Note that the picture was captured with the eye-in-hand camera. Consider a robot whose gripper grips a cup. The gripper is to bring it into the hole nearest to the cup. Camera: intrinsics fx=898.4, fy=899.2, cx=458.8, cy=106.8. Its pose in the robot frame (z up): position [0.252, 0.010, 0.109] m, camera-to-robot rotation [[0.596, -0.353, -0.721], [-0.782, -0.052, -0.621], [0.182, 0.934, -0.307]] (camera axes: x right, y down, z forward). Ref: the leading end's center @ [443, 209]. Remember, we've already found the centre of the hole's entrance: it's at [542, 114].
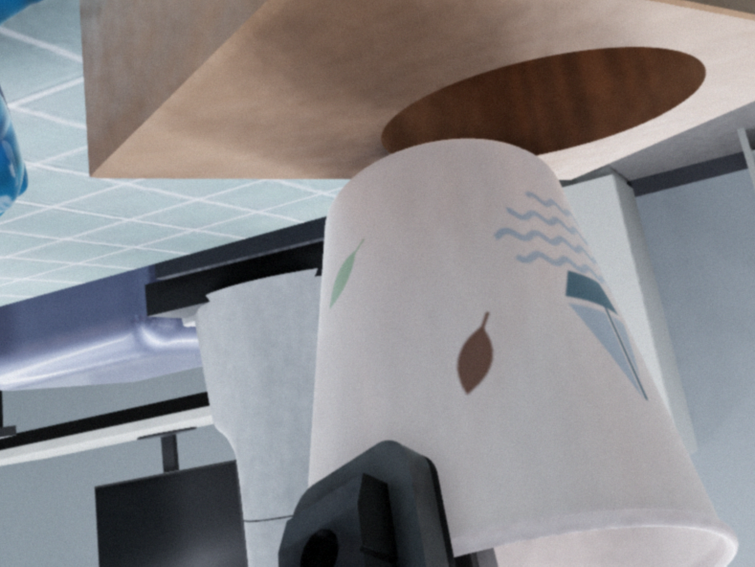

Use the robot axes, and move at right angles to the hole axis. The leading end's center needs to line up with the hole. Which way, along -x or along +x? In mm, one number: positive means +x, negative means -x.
29.3

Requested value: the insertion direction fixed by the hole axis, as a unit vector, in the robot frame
[0.00, 0.00, -1.00]

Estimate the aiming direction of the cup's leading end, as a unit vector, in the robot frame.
[-0.30, -0.23, -0.92]

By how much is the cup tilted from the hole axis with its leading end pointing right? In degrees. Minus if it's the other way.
-2

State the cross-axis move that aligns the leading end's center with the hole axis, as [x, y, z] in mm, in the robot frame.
[29.3, -6.3, 0.0]

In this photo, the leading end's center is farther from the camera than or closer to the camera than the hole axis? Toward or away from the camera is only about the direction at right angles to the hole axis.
Farther

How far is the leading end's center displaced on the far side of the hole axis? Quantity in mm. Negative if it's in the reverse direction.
17.6

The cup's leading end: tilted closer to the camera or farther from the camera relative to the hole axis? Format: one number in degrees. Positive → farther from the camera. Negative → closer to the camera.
22
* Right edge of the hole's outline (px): [703, 81]
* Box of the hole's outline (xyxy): [380, 47, 705, 164]
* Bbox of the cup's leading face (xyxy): [326, 133, 557, 271]
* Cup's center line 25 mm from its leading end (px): [463, 311]
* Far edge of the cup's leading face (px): [461, 266]
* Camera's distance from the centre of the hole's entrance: 18.3 cm
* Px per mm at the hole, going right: 4.9
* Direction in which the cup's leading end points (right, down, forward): [-0.17, -0.75, 0.65]
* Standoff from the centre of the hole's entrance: 11.5 mm
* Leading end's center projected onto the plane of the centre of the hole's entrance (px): [434, 158]
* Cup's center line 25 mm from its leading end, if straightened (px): [464, 324]
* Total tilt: 22 degrees
